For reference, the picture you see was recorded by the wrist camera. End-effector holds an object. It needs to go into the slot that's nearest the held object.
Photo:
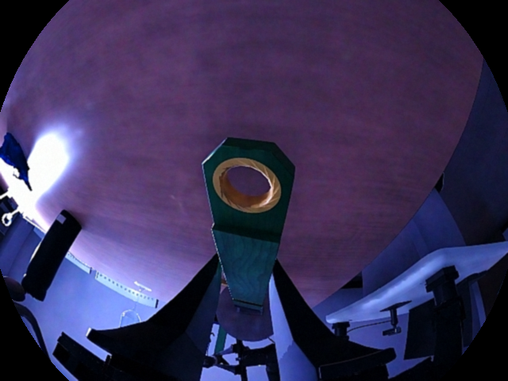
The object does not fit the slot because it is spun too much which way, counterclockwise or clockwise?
clockwise

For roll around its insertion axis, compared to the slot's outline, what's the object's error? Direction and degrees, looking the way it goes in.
Clockwise 5.5°

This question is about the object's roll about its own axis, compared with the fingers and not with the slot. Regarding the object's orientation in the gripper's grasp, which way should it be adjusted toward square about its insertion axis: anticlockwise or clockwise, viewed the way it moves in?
Anticlockwise

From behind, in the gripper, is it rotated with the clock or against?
with

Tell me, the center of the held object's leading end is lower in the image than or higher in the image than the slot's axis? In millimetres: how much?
1 mm higher

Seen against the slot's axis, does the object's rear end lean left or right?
Right

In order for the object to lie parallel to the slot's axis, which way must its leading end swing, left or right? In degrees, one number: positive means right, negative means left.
+5.6
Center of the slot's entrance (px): (250, 308)
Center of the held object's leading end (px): (248, 304)
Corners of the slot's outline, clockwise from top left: (238, 301), (263, 304), (261, 314), (236, 311)
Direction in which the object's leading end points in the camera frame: [-0.02, 0.75, 0.66]
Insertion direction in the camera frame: [0.08, 0.74, 0.67]
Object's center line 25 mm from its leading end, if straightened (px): (246, 299)
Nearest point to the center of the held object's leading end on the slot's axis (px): (248, 305)
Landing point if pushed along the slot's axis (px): (250, 307)
